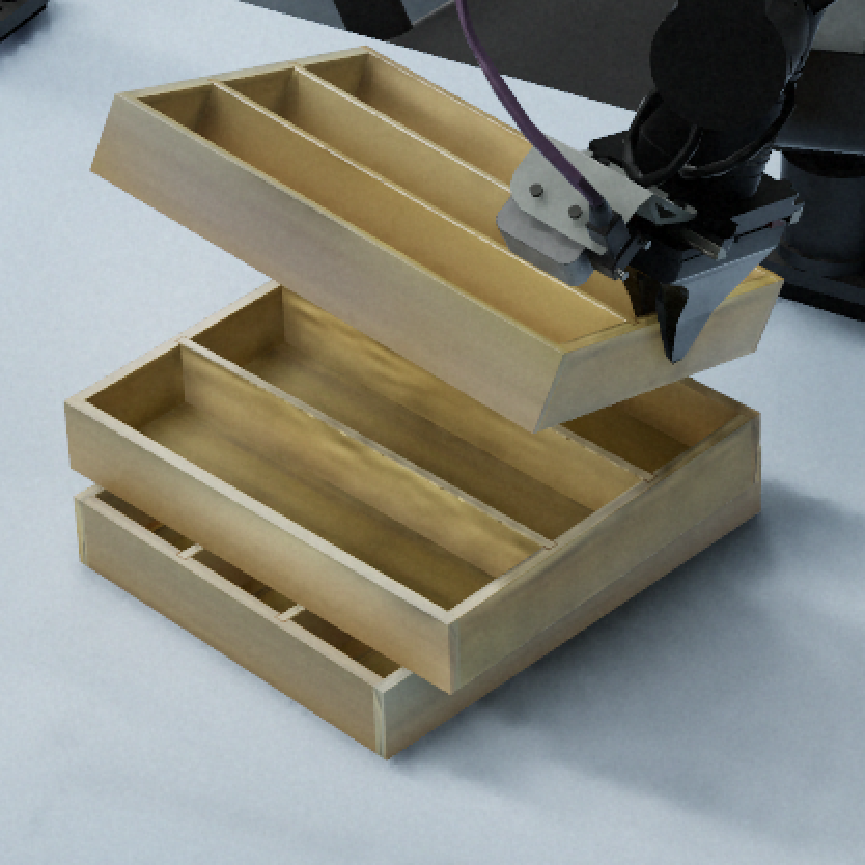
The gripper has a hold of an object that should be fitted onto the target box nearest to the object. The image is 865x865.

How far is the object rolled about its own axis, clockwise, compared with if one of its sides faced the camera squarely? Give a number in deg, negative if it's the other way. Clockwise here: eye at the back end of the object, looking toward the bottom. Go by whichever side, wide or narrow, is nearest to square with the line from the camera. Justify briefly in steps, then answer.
Across its bottom, its midline runs from (220, 142) to (649, 391)
Square to the camera, that would run from (174, 169) to (683, 357)
So it's rolled about 26° clockwise
So: 26
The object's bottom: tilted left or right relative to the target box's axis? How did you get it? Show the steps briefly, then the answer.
Bottom at (429, 263)
30 mm back along its center line: (450, 206)
If it were straight, that would be at (427, 209)
The difference has a component of 23.2 px right
At about 2.17 px/mm, that's 23.2 / 2.17 = 10.7 mm
Its back end leans asin(10.7 / 30) = 21° that way, so its bottom points left
So: left
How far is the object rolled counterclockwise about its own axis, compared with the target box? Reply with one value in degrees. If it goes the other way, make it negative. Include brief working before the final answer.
Across its bottom, its midline runs from (220, 142) to (649, 391)
Matched to the target box, that would run from (245, 138) to (626, 397)
So it's rolled about 9° counterclockwise
So: 9
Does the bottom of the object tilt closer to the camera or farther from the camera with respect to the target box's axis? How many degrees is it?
11° closer
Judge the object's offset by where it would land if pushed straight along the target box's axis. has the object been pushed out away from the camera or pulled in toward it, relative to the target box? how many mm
pushed out away from the camera, 20.0 mm
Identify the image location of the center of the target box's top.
(410, 406)
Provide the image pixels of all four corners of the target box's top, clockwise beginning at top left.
(61, 400), (378, 216), (762, 412), (448, 626)
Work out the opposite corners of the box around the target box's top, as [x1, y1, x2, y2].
[61, 216, 762, 626]
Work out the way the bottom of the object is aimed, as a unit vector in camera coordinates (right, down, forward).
[-0.34, 0.87, 0.36]
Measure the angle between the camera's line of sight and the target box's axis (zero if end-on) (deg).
54
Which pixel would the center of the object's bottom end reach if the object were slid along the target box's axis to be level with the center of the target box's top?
(434, 381)
